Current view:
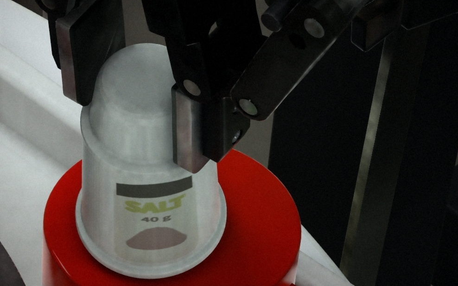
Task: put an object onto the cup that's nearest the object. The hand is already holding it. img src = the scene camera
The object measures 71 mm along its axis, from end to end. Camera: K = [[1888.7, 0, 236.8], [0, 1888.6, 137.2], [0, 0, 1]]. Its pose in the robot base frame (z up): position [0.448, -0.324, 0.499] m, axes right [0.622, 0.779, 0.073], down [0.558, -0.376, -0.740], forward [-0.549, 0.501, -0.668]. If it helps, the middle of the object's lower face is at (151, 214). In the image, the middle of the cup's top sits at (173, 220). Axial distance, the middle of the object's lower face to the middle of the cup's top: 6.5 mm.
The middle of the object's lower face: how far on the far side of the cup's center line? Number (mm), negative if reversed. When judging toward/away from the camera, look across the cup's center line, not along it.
-4.5

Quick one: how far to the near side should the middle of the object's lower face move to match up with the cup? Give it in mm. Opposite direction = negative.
-4.5

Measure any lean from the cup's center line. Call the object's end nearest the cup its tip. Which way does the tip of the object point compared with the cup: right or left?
Right

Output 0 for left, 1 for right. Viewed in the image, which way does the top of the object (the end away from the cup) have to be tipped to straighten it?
1

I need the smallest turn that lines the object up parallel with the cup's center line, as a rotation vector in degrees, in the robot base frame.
[-10, -8, 0]

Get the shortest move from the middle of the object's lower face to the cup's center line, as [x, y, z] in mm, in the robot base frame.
[0.9, 8.2, 0.0]

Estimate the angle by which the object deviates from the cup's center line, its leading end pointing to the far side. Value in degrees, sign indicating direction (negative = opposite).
+13

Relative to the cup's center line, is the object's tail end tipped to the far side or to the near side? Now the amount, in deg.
13° to the near side

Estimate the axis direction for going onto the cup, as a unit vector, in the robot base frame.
[0.00, 0.00, -1.00]

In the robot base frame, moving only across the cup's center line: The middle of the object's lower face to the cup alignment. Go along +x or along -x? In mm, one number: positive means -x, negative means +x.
-0.9
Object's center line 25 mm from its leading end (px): (149, 169)
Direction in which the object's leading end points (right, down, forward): [-0.02, 0.57, 0.82]
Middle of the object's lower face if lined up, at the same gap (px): (174, 205)
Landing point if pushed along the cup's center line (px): (150, 229)
